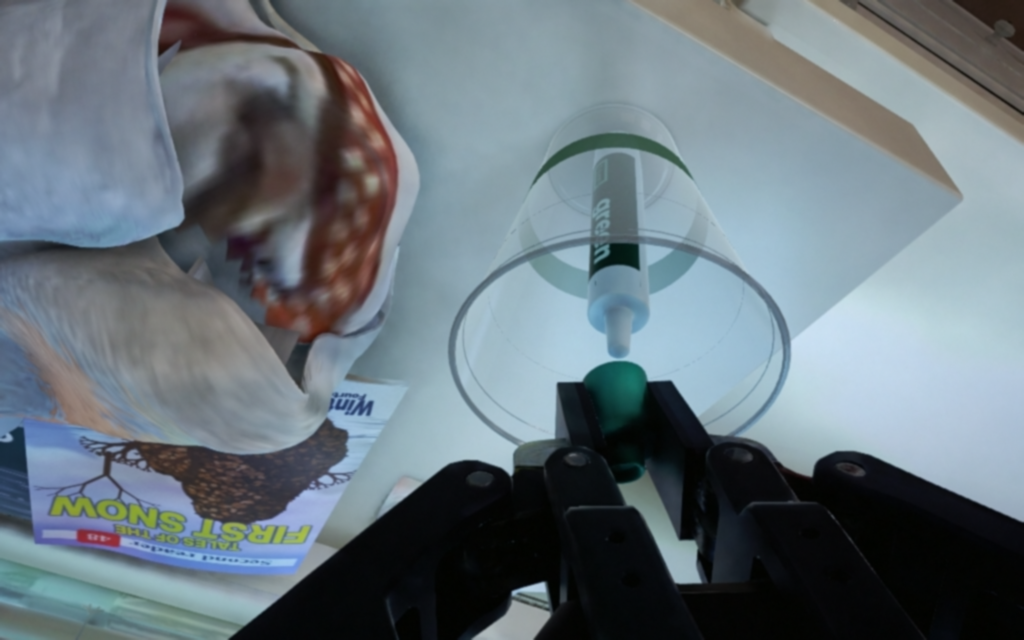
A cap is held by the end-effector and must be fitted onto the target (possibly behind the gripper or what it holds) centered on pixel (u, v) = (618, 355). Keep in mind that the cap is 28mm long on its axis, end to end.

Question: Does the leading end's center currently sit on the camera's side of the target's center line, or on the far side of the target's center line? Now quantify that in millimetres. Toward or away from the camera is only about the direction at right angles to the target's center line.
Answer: far side, 1.0 mm
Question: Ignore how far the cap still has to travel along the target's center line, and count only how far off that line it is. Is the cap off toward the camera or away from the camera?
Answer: away from the camera
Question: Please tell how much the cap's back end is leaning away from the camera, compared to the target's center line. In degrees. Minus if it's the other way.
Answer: 4
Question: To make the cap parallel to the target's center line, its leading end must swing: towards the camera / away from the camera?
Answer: away
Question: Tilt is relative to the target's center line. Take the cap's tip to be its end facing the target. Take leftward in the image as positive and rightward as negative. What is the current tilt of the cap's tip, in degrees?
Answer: 5°
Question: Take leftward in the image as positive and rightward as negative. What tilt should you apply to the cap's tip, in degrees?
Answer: -5°
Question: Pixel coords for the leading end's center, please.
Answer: (613, 380)
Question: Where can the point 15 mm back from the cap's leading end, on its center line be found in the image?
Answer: (618, 428)
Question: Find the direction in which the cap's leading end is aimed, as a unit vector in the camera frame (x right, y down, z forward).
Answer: [0.01, -0.73, 0.69]
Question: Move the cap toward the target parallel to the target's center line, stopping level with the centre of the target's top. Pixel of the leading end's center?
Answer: (612, 357)
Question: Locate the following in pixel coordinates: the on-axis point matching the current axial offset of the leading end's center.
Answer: (619, 378)
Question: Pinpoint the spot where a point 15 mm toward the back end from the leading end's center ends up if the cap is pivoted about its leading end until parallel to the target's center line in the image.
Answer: (613, 426)
